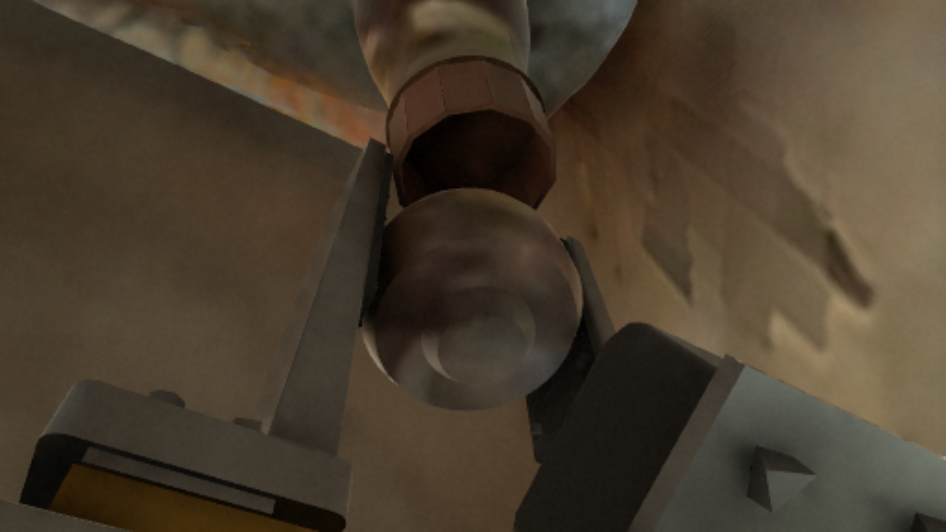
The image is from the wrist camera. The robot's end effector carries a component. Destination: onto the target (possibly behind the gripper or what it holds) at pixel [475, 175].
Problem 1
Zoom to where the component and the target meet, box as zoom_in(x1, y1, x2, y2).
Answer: zoom_in(300, 0, 730, 430)
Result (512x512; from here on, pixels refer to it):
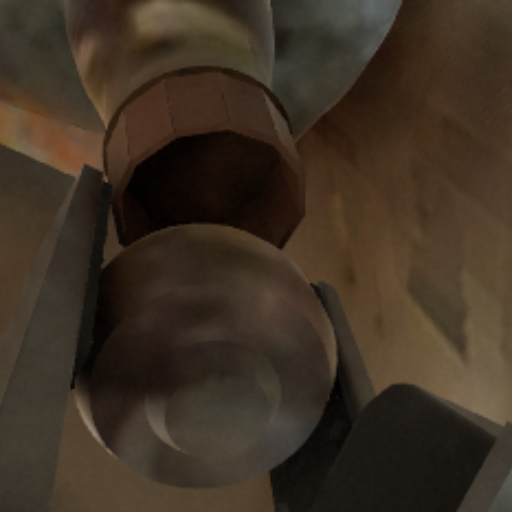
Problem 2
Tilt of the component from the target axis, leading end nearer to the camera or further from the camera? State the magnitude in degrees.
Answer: 19° further
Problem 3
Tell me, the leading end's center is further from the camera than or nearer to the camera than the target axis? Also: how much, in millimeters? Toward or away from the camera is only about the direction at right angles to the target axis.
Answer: 9.9 mm further
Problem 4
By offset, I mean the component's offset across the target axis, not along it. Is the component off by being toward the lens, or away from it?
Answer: Away from the lens, 9.9 mm.
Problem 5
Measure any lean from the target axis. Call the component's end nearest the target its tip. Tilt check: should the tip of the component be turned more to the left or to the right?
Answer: right
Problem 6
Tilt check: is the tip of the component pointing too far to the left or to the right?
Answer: left
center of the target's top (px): [209, 209]
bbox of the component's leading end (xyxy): [78, 221, 310, 427]
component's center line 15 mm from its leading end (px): [207, 376]
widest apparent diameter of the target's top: 197 px
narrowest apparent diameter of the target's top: 154 px
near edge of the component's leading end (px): [172, 224]
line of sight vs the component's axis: 29°
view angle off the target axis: 39°
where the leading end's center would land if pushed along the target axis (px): [183, 254]
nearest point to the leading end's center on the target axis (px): [226, 285]
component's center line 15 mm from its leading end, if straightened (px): [208, 398]
